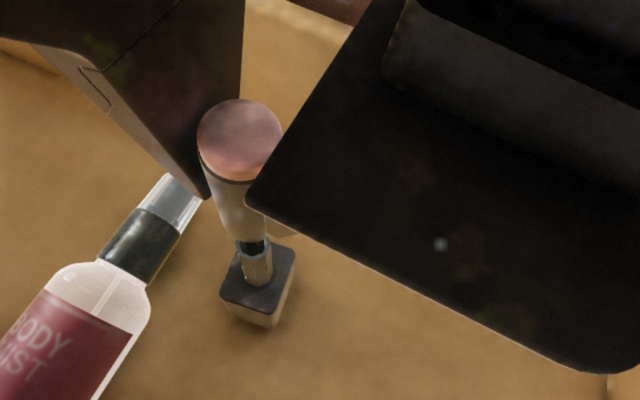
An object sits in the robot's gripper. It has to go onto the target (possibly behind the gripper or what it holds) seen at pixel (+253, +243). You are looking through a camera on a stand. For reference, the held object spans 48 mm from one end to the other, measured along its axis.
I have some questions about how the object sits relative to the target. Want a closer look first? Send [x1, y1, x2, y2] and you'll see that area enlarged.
[170, 80, 380, 290]
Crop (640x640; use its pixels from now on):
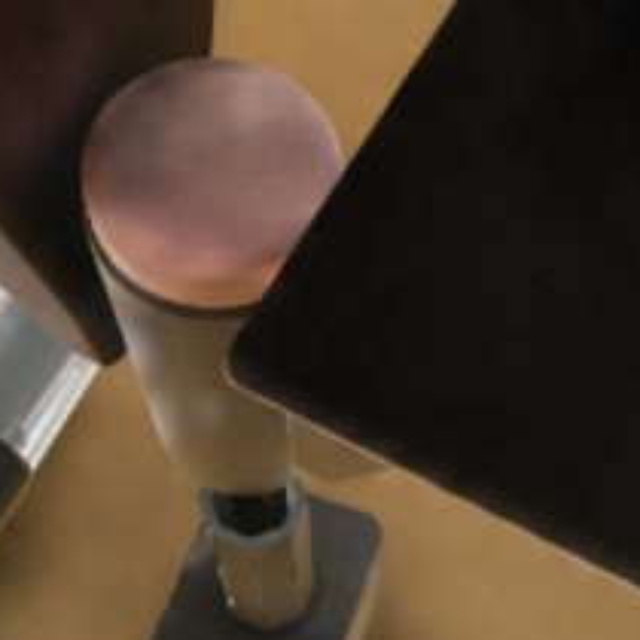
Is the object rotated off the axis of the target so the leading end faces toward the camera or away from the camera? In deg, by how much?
Away, 6°
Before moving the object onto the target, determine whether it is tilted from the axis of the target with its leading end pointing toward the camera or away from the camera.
Away
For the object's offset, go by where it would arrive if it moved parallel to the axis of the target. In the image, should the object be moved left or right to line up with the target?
Left
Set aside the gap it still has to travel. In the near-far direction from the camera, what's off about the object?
It's too near the camera.
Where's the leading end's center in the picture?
(248, 406)
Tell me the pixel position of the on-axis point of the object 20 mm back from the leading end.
(237, 329)
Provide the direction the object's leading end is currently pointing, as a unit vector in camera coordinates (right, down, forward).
[-0.12, 0.34, 0.93]
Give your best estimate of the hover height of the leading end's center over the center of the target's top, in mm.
32 mm
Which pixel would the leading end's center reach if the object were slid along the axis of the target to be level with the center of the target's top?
(265, 514)
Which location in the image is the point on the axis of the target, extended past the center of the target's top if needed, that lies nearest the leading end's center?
(232, 386)
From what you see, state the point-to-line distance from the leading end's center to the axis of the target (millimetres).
3 mm
